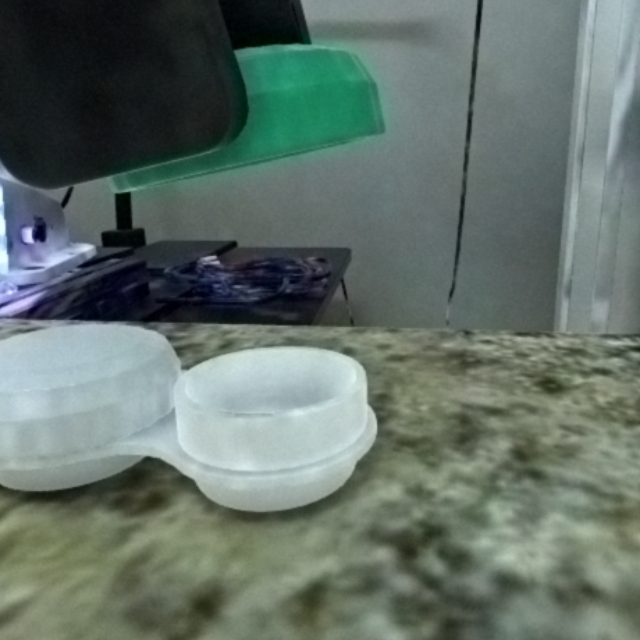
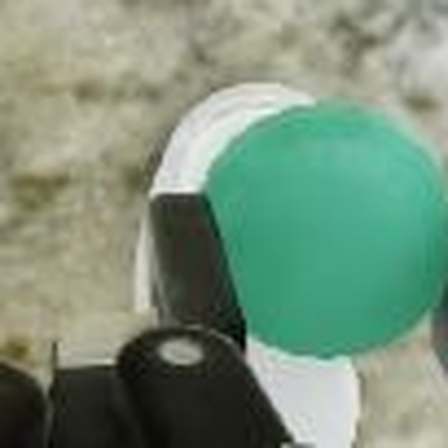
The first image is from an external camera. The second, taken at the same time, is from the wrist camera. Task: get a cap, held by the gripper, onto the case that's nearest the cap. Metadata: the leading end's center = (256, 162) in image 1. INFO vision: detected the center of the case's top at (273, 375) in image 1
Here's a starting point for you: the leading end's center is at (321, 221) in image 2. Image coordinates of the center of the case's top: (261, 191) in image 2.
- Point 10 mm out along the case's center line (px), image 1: (269, 309)
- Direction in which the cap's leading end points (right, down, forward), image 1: [0.21, 0.94, 0.29]
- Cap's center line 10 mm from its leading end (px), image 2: (331, 255)
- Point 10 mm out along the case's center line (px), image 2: (263, 203)
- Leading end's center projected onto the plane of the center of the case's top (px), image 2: (306, 181)
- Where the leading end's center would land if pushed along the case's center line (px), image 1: (269, 394)

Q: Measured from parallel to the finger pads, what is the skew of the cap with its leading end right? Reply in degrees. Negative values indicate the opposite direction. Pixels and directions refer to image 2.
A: 3

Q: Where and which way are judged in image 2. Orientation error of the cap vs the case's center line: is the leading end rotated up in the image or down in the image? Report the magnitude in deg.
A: Up, 12°

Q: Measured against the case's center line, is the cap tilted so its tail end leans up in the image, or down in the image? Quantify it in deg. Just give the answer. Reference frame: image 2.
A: Down, 12°

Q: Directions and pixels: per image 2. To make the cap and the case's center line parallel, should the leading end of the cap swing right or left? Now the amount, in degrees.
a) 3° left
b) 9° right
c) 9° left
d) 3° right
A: d

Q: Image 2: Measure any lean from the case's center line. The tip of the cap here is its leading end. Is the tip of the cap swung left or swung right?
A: It's swung left.

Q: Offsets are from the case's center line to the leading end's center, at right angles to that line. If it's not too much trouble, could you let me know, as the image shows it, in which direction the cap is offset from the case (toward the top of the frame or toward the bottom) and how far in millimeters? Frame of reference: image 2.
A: Toward the top of the frame, 2 mm

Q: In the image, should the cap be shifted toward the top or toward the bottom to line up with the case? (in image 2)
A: Toward the bottom
